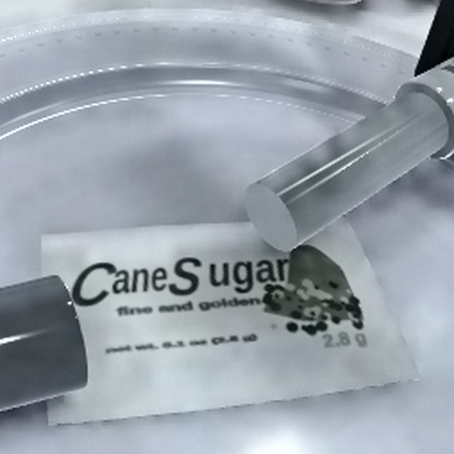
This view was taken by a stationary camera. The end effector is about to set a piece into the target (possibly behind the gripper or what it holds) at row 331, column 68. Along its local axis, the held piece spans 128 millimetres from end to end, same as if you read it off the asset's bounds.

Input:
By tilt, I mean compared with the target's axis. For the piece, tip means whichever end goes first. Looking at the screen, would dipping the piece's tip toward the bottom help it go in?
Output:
No
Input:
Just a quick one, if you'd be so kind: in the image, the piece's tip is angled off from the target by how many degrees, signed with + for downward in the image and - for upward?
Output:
+18°
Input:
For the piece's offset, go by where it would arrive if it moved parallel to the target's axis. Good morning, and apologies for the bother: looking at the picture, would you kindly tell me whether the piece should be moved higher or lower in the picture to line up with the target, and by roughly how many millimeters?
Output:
Lower, by 8.6 mm
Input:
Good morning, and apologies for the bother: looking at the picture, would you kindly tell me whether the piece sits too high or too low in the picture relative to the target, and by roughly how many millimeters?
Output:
Too high, by 8.6 mm
